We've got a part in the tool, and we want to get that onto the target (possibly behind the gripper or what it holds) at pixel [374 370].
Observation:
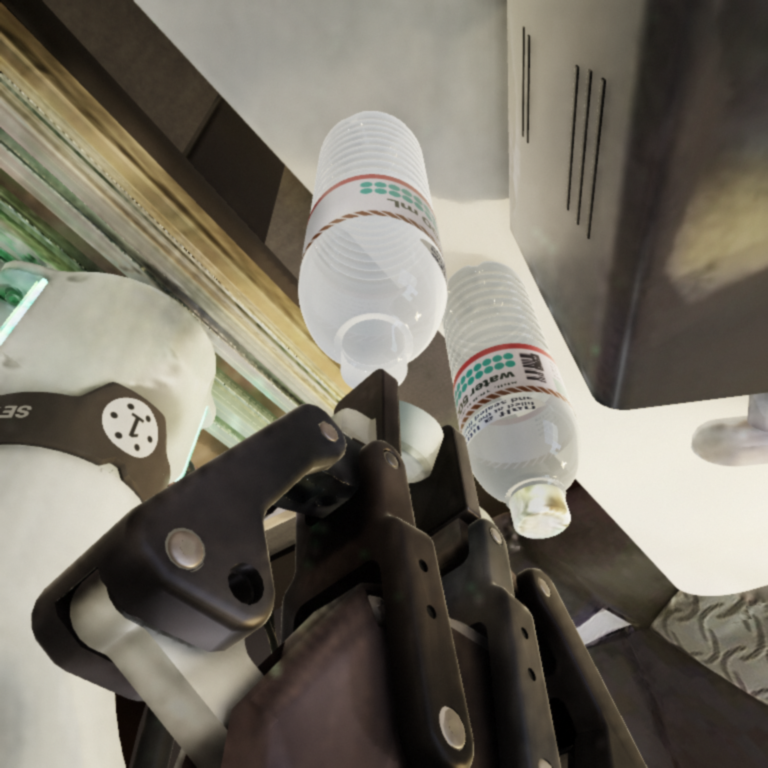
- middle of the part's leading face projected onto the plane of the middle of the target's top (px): (398, 363)
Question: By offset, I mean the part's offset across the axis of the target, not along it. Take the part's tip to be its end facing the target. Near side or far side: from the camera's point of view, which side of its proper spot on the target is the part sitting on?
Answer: Near side
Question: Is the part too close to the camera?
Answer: Yes.
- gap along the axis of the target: 2.9 cm
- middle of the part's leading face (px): (402, 424)
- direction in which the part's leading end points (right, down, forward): [0.35, -0.77, 0.53]
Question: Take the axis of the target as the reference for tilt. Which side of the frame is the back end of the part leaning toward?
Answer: Left
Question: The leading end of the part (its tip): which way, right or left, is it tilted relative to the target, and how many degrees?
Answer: Right, 22.1°
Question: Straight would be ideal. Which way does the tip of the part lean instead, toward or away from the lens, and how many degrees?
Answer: Toward the lens, 11.4°
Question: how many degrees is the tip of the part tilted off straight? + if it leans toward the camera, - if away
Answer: +11.4°
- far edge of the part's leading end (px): (405, 446)
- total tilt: 24.8°
